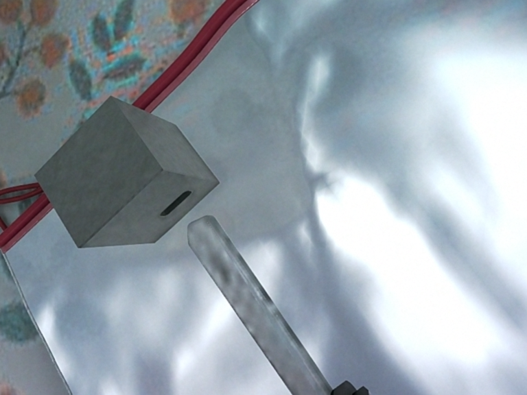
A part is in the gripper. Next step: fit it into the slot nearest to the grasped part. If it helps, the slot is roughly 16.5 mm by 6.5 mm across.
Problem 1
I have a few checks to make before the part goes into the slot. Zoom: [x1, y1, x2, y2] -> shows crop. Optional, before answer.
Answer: [160, 140, 340, 320]
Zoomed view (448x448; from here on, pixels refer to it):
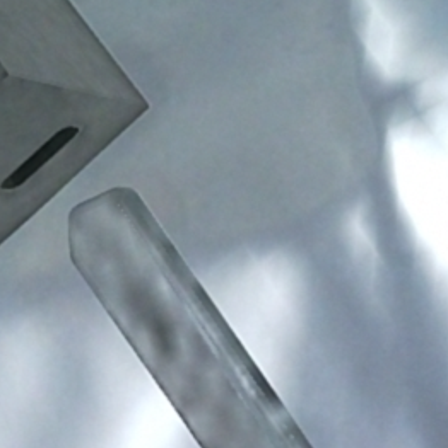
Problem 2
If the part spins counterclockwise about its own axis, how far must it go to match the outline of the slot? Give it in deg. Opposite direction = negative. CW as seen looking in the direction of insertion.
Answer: -5.9
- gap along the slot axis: 11 mm
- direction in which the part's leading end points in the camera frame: [-0.59, -0.78, 0.23]
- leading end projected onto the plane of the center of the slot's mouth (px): [47, 148]
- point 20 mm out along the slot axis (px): [105, 250]
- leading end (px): [83, 200]
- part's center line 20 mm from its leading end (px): [152, 297]
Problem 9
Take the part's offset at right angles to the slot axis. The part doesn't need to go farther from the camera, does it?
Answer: Yes, it does.
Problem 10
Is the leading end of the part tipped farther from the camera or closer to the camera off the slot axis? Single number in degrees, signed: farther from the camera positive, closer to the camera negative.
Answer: -1.6
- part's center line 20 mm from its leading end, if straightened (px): [152, 296]
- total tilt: 1.6 deg
